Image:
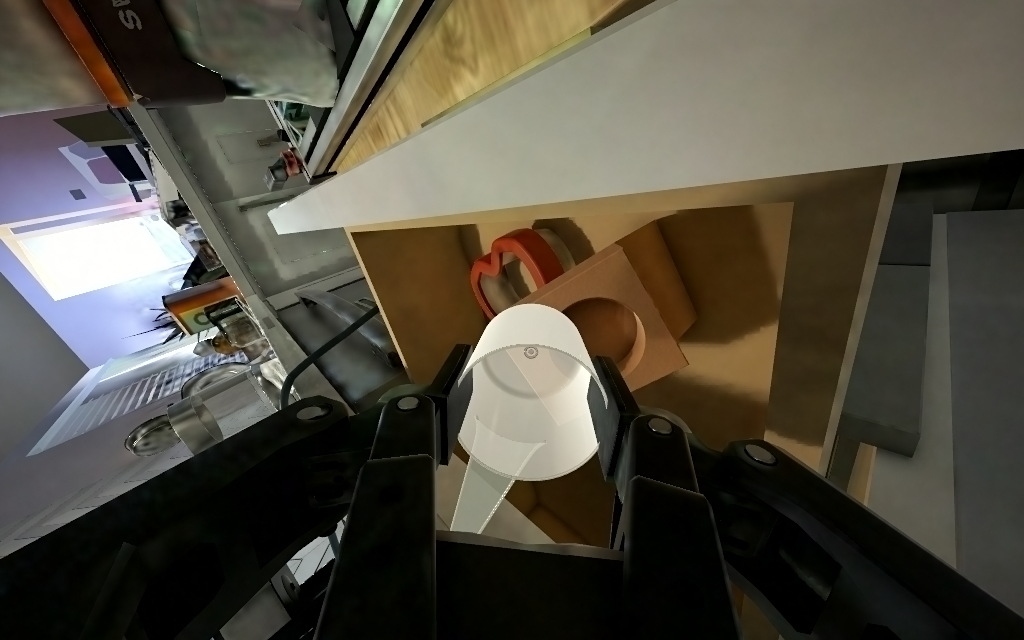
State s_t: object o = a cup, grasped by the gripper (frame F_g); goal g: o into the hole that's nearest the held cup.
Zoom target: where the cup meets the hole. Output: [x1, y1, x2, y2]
[320, 90, 730, 500]
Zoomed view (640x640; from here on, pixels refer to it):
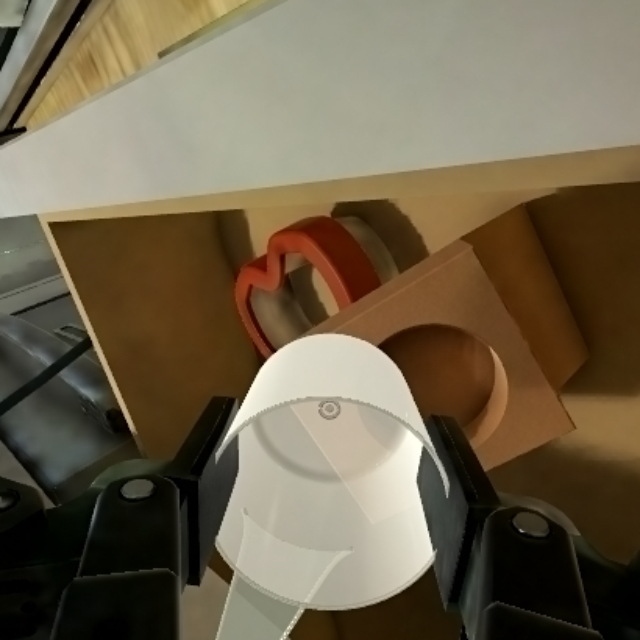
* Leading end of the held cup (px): (329, 408)
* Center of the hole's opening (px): (430, 395)
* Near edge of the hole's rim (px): (427, 323)
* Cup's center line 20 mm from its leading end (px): (328, 441)
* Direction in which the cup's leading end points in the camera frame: [0.07, -0.31, 0.95]
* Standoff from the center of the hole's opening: 23.9 mm
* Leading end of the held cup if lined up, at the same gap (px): (440, 428)
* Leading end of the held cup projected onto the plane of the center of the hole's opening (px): (334, 378)

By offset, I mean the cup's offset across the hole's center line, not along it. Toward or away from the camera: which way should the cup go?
Away from the camera

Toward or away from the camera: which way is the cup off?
Toward the camera
